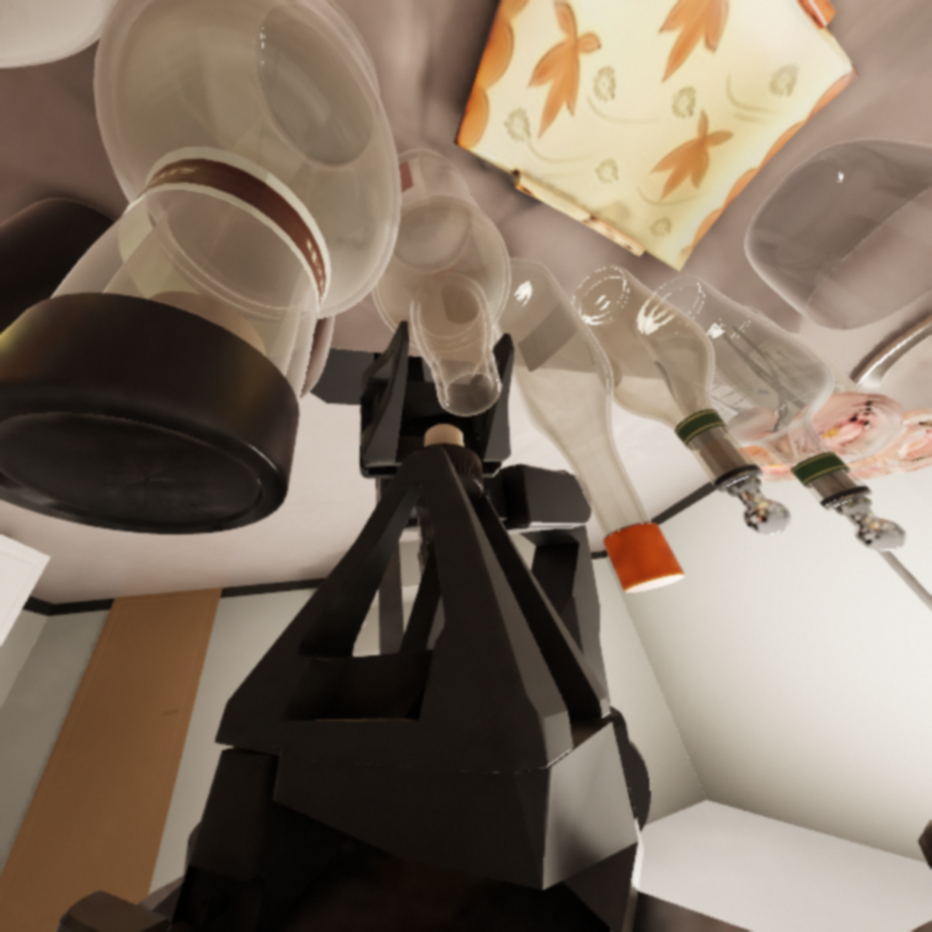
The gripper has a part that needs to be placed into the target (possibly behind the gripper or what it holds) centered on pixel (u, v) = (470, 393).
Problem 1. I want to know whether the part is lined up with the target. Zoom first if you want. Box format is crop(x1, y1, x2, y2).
crop(310, 330, 520, 540)
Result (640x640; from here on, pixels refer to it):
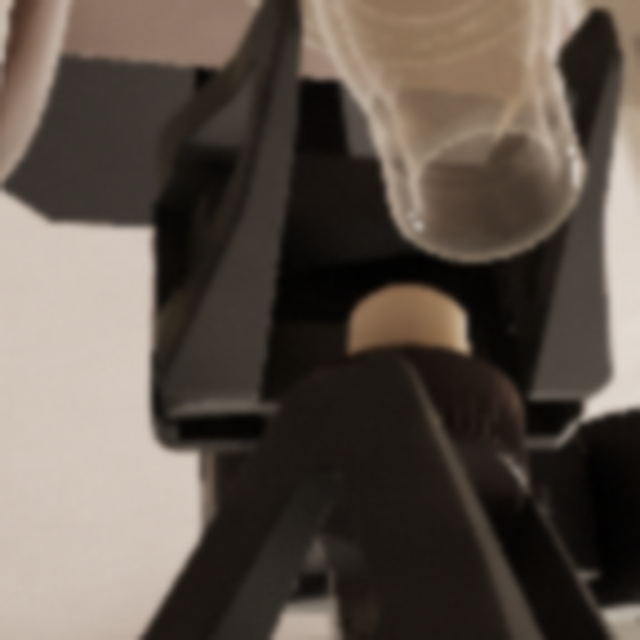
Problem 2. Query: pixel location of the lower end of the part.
(408, 321)
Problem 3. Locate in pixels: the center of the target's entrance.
(488, 192)
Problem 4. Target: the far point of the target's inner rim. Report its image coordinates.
(496, 244)
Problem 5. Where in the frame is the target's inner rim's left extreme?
(414, 209)
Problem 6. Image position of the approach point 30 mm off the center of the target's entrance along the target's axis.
(528, 347)
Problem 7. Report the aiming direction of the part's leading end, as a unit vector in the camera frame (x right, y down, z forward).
[-0.04, -0.82, 0.58]
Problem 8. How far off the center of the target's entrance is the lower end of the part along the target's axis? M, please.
0.0258 m
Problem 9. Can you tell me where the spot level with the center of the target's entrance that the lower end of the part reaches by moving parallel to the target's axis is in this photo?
(385, 187)
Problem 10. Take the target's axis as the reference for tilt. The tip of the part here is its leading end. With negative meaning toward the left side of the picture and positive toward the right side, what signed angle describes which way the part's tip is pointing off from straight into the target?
+7°
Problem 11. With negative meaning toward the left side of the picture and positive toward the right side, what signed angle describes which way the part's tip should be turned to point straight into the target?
-7°
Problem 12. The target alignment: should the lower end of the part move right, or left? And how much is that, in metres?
0.0150 m right
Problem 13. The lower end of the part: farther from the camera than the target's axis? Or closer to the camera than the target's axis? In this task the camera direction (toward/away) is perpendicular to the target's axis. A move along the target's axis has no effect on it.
Closer
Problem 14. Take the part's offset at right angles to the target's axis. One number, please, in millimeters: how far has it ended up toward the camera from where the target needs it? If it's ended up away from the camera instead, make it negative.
+5.6 mm
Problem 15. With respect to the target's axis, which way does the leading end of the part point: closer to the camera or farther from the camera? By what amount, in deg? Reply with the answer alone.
2° farther
